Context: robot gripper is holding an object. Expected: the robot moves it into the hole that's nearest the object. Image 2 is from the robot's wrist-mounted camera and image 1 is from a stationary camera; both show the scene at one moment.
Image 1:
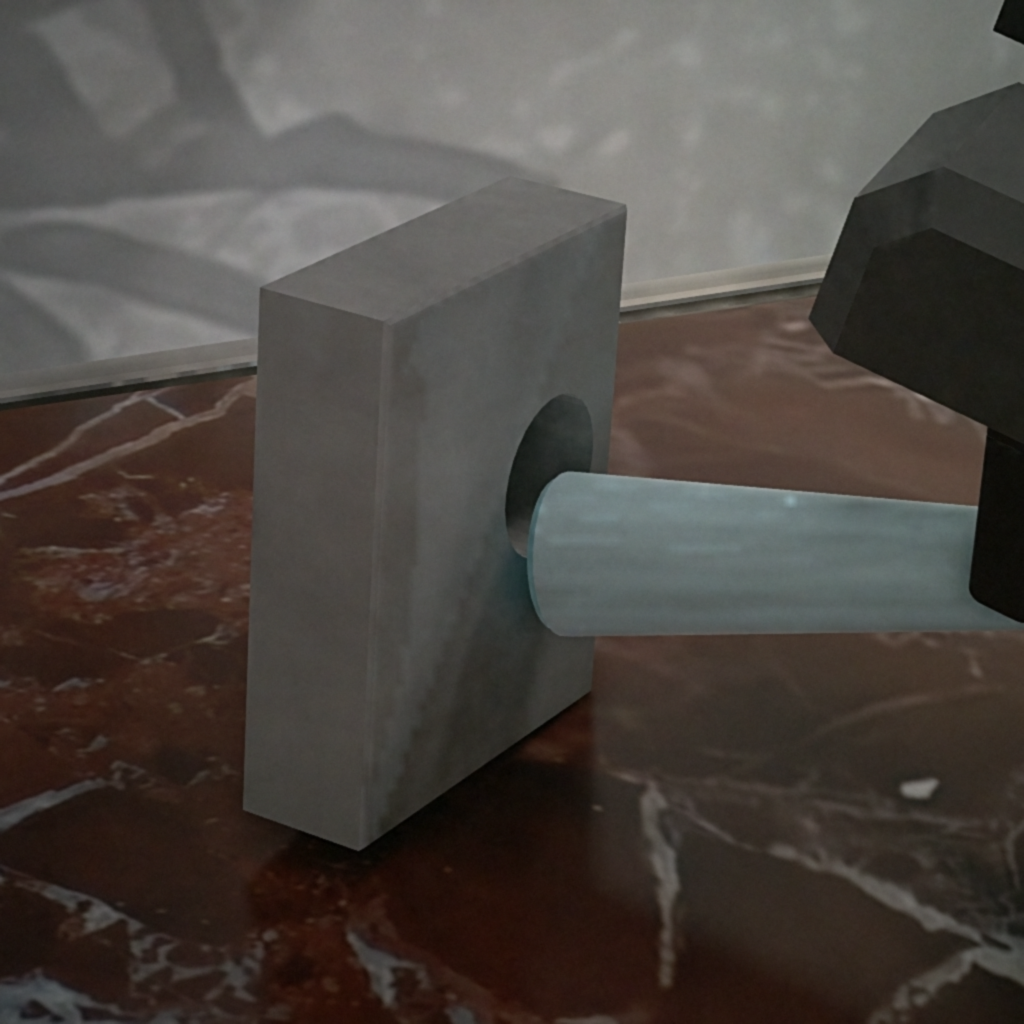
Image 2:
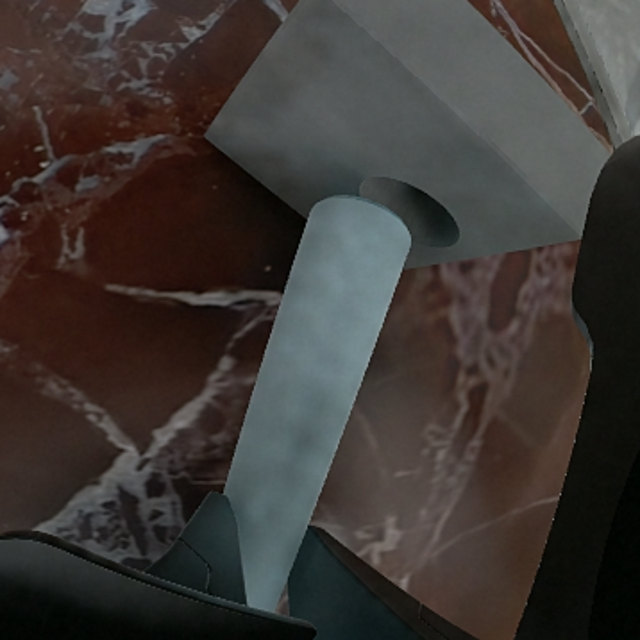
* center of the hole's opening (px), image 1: (549, 475)
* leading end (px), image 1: (550, 553)
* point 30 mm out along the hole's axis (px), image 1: (705, 521)
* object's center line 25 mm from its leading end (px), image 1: (688, 558)
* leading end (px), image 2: (363, 220)
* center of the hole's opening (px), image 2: (408, 214)
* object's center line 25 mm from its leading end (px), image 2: (334, 303)
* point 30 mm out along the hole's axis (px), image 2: (350, 313)
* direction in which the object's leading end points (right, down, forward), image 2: [0.26, -0.80, 0.54]
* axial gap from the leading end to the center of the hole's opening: 4.3 mm
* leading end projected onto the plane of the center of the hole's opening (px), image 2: (371, 208)
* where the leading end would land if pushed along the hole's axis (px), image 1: (528, 546)

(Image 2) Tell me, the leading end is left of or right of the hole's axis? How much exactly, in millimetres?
9.2 mm left

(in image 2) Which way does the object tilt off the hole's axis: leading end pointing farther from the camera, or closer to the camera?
farther

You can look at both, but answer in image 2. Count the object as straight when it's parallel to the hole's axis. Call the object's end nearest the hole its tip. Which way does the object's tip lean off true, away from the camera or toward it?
Away

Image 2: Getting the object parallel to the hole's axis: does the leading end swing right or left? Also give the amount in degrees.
11° right

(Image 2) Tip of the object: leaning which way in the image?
Left

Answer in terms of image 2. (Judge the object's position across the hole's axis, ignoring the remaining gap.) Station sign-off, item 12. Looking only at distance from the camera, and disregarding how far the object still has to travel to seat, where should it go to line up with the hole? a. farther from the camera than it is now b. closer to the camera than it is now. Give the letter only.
b

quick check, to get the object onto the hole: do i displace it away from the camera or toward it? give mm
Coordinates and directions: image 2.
toward the camera, 8.5 mm

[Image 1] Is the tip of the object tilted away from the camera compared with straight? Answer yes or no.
no

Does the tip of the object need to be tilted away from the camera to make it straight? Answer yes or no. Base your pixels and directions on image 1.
yes
